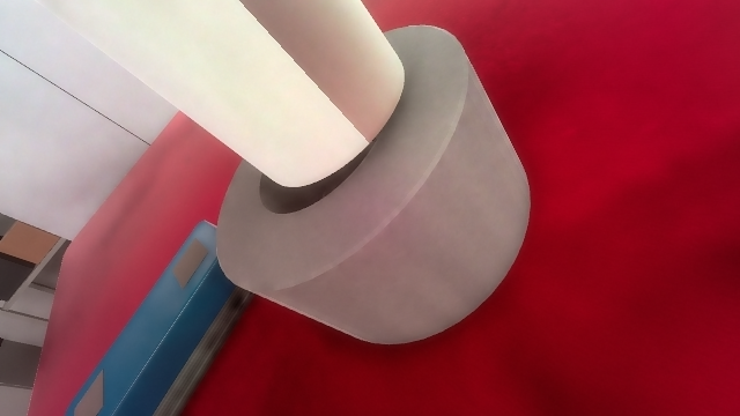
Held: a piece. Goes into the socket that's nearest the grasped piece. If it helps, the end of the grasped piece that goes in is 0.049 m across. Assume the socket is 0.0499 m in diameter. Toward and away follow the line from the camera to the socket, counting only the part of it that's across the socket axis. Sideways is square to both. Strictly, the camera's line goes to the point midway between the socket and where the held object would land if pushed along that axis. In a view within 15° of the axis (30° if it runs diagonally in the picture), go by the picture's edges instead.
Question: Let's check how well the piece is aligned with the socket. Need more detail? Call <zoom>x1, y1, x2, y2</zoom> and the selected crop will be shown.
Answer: <zoom>180, 0, 550, 370</zoom>
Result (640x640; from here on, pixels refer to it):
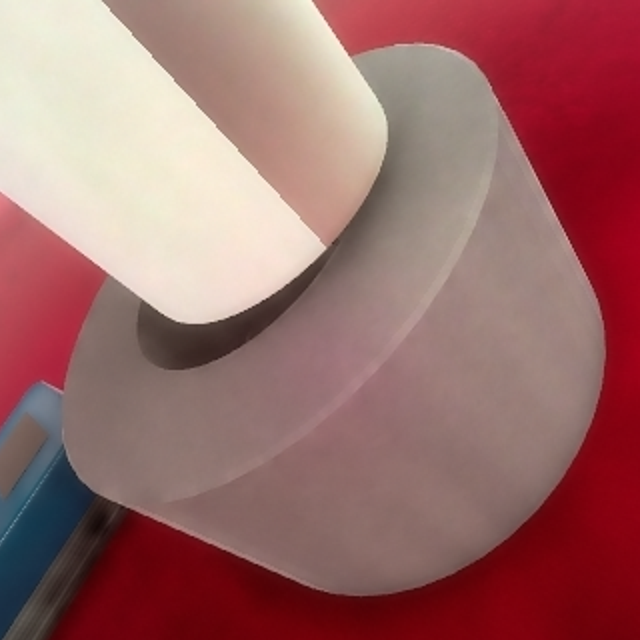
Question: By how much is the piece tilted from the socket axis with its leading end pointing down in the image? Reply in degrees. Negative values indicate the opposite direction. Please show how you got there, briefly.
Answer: Leading end at (266, 209)
30 mm back along its center line: (121, 55)
If it were straight, that would be at (120, 57)
The difference has a component of 2.6 px up in the image
At about 7.51 px/mm, that's 2.6 / 7.51 = 0.3 mm
Its back end leans asin(0.3 / 30) = 1° that way, so its leading end points down in the image
Answer: 1
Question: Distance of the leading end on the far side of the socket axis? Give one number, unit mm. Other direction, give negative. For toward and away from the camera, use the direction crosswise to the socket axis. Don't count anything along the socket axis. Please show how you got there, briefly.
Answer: Leading end at (266, 209), socket at (238, 243)
Gap along the axis ≈ 0.8 mm
Pushed straight in, it lands at (269, 212)
Its miss has a component of 1.1 px closer to the camera
Scale that way ≈ 2.64 px/mm
Offset = 1.1 / 2.64 = 0.4 mm
Answer: -0.4
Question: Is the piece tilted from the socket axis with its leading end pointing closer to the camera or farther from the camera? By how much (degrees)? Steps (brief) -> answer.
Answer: Leading end at (266, 209)
30 mm back along its center line: (121, 55)
If it were straight, that would be at (120, 57)
The difference has a component of 0.9 px farther from the camera
At about 1.23 px/mm, that's 0.9 / 1.23 = 0.7 mm
Its back end leans asin(0.7 / 30) = 1° that way, so its leading end points closer to the camera
Answer: Closer, 1°
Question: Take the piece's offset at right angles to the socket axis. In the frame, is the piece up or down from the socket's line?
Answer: It's up from the line in the frame.
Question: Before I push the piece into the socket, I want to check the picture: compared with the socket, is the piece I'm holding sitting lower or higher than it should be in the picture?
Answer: higher
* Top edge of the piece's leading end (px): (370, 101)
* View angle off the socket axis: 65°
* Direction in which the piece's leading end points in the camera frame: [0.59, 0.53, 0.61]
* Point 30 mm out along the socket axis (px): (88, 102)
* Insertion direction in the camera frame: [0.58, 0.51, 0.63]
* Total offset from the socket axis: 7.3 mm
